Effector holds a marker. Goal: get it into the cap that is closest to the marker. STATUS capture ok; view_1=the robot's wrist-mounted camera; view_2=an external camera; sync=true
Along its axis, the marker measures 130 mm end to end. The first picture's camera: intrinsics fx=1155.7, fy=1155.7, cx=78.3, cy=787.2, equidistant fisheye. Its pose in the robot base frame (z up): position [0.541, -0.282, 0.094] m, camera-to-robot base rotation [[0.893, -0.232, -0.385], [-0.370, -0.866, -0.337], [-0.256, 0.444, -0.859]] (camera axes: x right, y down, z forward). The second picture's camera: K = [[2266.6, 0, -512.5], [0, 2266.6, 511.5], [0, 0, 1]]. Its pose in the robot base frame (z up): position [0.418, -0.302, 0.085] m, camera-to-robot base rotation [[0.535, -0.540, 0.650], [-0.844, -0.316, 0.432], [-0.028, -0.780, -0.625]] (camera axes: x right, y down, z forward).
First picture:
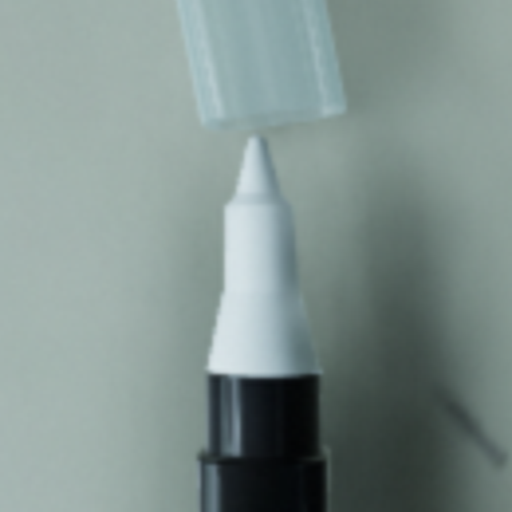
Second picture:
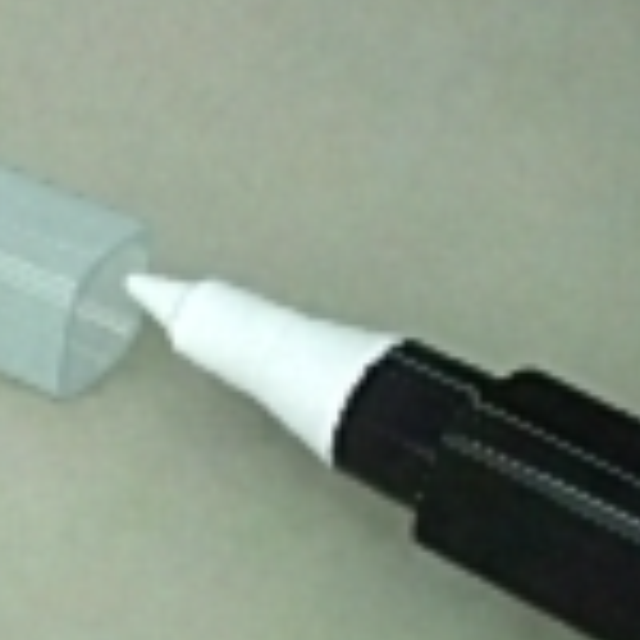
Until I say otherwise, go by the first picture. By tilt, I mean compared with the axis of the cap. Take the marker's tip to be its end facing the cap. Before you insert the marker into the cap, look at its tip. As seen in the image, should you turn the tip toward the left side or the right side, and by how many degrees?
The left side, 8 degrees

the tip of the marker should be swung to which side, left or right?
left

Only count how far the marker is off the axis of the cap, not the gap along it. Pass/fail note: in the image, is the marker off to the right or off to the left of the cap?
Off to the left

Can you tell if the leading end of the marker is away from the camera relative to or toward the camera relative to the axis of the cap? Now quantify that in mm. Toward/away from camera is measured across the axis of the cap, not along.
Toward, 3.6 mm

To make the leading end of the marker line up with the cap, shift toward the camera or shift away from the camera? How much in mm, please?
Away, 3.6 mm
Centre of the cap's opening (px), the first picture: (276, 117)
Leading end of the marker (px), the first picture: (257, 133)
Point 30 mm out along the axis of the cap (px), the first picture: (338, 503)
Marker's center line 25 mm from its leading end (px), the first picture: (265, 472)
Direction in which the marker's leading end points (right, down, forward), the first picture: [-0.05, -0.90, -0.44]
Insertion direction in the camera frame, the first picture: [-0.19, -0.89, -0.41]
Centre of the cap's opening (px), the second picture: (108, 312)
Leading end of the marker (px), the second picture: (126, 278)
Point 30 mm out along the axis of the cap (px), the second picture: (587, 517)
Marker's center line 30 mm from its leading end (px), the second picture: (586, 513)
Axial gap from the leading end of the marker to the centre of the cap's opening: 1.4 mm
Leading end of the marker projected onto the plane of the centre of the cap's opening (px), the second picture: (106, 270)
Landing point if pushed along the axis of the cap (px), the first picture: (253, 115)

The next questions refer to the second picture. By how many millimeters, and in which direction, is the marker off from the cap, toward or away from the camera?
3.2 mm toward the camera

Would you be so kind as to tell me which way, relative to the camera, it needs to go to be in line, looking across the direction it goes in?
Away from the camera
